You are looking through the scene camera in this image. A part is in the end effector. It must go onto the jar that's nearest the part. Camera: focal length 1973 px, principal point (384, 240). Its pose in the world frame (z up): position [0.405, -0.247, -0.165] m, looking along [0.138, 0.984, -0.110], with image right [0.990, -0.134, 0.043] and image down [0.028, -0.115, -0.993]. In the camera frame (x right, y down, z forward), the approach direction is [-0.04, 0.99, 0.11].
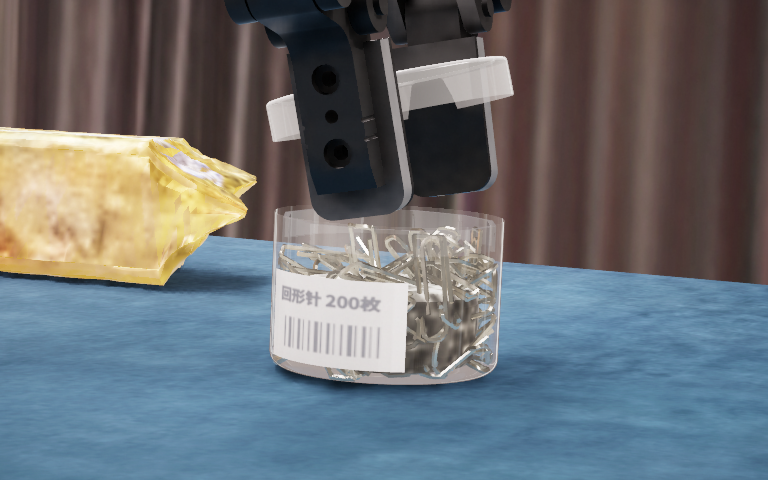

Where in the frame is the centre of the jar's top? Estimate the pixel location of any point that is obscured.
(389, 218)
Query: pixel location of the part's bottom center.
(393, 118)
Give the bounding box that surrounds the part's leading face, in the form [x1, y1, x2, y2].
[272, 93, 513, 141]
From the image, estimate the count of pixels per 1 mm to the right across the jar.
4.3
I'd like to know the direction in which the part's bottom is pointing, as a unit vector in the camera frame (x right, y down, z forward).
[0.19, 0.98, 0.03]
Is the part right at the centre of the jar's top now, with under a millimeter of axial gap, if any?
no
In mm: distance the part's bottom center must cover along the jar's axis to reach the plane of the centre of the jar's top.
24 mm
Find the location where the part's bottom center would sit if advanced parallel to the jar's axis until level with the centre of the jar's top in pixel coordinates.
(388, 218)
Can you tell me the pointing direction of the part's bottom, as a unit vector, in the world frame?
[0.22, -0.11, -0.97]
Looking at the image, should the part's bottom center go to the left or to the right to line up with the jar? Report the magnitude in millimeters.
0 mm
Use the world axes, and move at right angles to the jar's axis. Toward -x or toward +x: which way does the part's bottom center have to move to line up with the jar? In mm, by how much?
0 mm
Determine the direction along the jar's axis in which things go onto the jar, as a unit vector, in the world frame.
[0.00, 0.00, -1.00]
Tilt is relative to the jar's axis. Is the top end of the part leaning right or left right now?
Left
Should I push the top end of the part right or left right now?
Right
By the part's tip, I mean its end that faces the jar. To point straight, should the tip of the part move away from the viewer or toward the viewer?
away
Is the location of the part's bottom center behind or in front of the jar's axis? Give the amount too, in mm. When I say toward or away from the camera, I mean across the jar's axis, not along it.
Unclear from this view: probably between 4 mm in front and 6 mm behind. A closer look or another angle would help.
